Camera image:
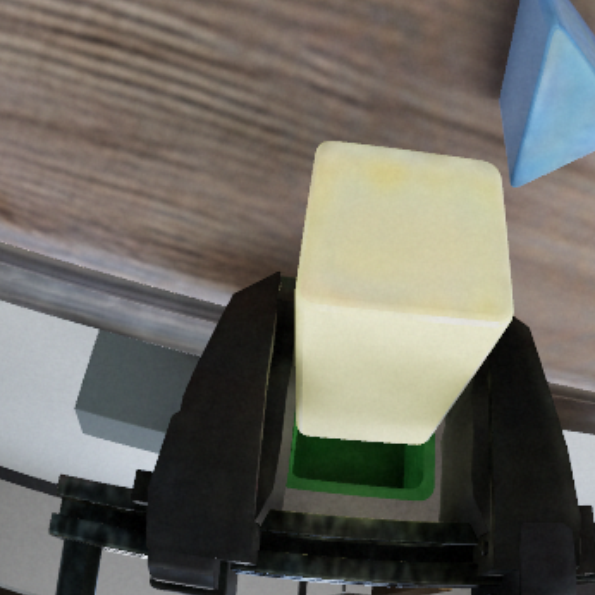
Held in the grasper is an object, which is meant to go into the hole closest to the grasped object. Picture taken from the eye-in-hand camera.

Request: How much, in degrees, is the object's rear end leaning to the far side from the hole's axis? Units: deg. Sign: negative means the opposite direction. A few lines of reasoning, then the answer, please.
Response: If it were straight, the object would be seen about 26° from end-on
It's seen about 22° from end-on
Its rear end leans 26 - 22 = 4° to the near side, so its leading end points to the far side
Answer: -4
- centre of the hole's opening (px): (360, 421)
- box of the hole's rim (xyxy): [288, 355, 425, 490]
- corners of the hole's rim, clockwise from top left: (303, 355), (425, 369), (423, 490), (288, 477)
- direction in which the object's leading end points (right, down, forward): [-0.17, 0.52, 0.83]
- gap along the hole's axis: 21.6 mm
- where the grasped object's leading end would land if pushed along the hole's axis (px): (356, 414)
